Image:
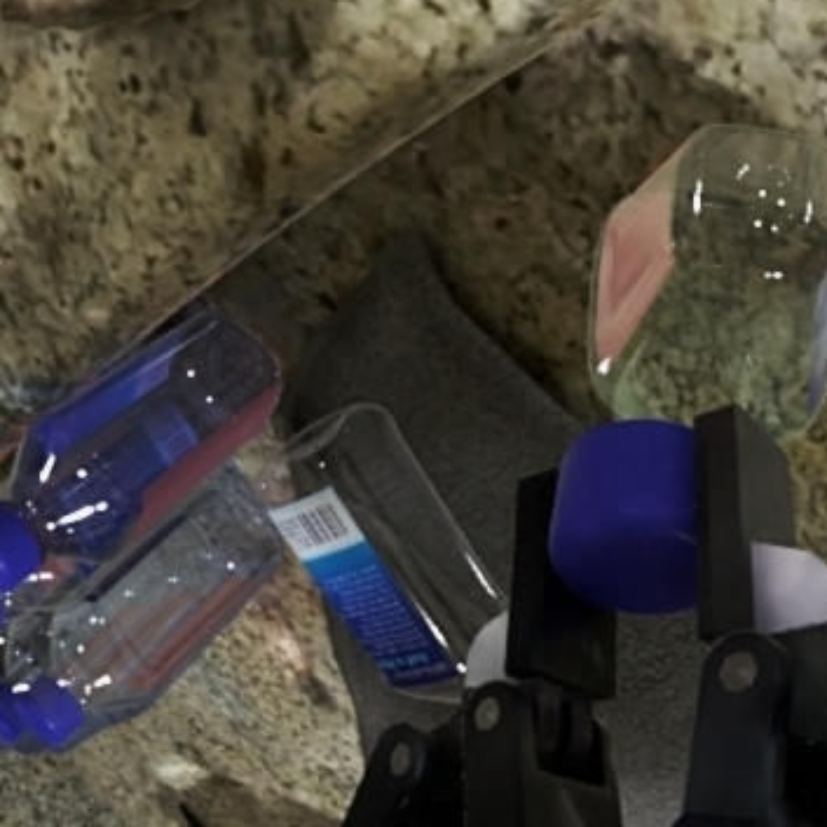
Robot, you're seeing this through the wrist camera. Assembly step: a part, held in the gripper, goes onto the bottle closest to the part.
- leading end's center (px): (652, 479)
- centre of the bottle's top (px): (677, 412)
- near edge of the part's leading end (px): (682, 422)
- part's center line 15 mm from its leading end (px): (643, 551)
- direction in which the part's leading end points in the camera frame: [0.17, -0.73, 0.66]
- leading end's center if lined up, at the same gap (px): (653, 469)
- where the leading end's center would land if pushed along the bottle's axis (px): (675, 421)
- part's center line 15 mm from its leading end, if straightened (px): (631, 528)

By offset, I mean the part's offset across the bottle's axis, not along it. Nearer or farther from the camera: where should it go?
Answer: nearer

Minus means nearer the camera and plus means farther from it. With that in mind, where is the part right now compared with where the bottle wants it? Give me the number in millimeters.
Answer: +2 mm

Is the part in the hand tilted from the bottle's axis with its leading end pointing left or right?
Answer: left

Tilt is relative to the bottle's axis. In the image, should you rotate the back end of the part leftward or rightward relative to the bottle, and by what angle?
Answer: Leftward, 12.6°

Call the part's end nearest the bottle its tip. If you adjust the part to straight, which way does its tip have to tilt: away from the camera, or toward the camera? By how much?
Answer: Away from the camera, 16.8 degrees
